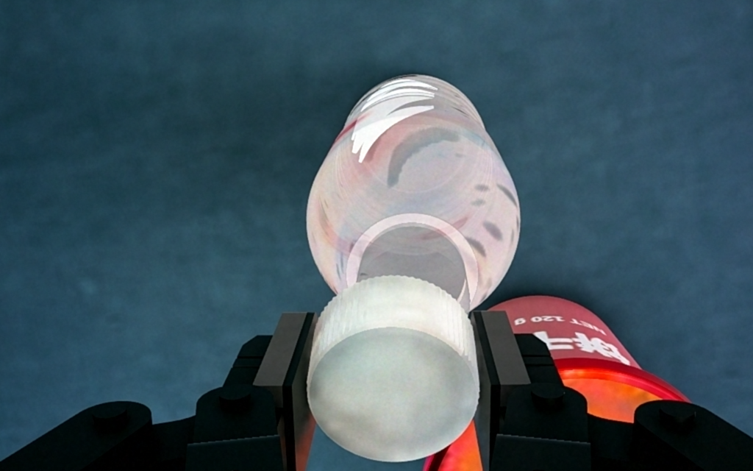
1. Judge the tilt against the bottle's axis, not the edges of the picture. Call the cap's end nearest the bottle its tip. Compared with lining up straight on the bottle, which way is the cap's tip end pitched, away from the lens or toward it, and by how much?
Toward the lens, 11°

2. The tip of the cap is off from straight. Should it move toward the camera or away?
away

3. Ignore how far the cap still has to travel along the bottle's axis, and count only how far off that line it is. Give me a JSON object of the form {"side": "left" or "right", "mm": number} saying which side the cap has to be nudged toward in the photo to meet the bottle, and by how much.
{"side": "right", "mm": 3.4}

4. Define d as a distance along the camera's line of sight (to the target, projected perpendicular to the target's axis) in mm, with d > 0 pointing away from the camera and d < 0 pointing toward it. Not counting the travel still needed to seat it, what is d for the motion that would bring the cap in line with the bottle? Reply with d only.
-2.8
